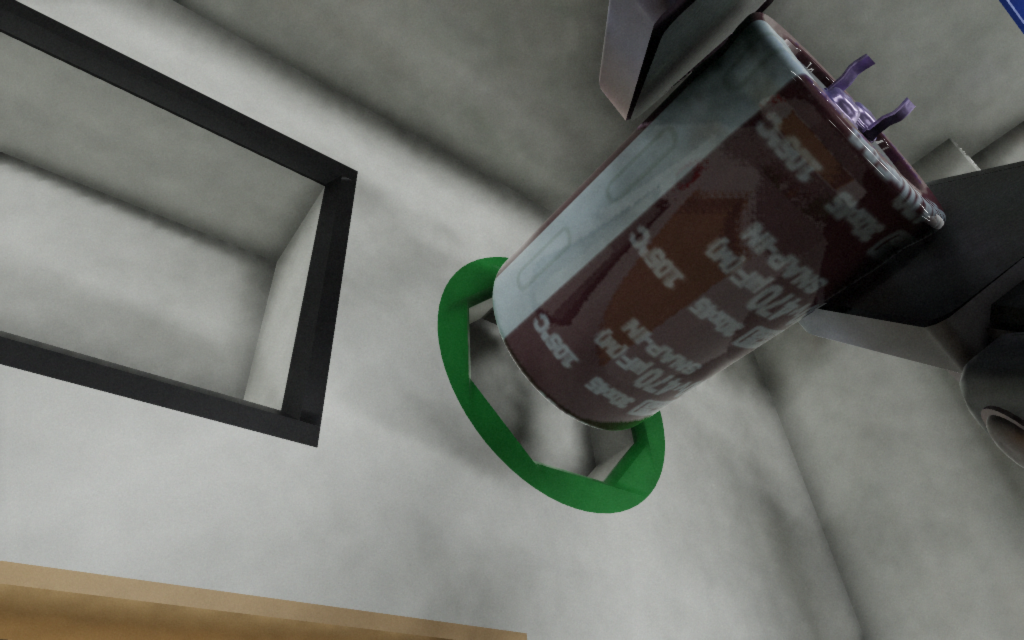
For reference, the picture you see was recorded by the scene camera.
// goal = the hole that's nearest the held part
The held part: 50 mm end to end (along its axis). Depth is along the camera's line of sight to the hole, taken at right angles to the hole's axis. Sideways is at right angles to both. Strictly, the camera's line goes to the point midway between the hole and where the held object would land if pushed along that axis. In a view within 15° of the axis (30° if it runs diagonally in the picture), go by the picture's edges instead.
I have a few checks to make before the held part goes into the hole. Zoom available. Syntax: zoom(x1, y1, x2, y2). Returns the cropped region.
zoom(300, 0, 910, 610)
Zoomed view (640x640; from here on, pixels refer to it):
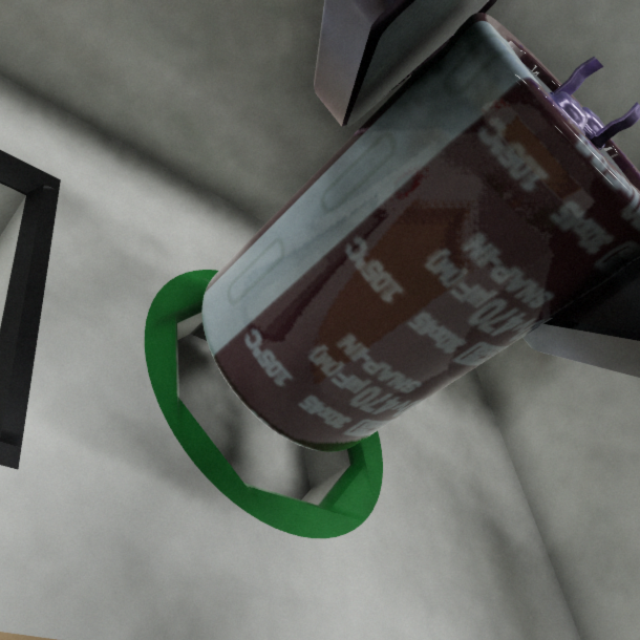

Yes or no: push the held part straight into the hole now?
No. Shift the held part 3 mm down in the image. Then push it straight in.
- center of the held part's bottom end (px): (284, 358)
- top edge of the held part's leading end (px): (217, 276)
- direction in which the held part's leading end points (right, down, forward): [-0.60, 0.55, 0.57]
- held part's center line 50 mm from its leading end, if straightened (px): (616, 88)
